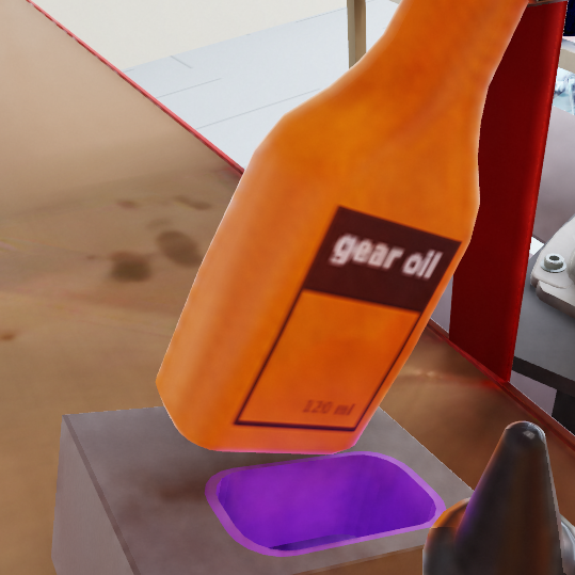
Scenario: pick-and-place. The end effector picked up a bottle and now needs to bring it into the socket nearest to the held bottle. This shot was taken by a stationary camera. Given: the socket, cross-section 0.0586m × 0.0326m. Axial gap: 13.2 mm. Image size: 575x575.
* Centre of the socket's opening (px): [329, 497]
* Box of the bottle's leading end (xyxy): [157, 384, 343, 456]
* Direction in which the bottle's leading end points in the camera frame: [-0.41, 0.82, 0.39]
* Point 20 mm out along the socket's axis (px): [345, 431]
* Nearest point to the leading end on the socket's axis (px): [339, 454]
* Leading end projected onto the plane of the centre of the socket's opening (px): [247, 462]
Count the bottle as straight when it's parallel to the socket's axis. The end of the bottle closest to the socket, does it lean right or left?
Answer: It leans left.
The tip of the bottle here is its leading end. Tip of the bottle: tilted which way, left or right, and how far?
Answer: 13.7° to the left
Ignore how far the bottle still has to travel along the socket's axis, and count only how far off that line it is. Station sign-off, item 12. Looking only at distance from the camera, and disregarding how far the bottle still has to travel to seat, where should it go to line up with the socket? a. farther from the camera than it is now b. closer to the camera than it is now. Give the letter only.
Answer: b
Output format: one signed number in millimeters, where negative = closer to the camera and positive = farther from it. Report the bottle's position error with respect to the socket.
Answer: 7
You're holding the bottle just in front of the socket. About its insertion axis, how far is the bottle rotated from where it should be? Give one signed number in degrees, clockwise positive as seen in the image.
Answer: -1.5°
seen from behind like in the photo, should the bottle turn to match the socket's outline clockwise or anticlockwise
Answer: clockwise
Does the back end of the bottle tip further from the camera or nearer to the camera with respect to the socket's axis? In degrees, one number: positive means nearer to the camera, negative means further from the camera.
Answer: 0.3
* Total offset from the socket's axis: 24 mm
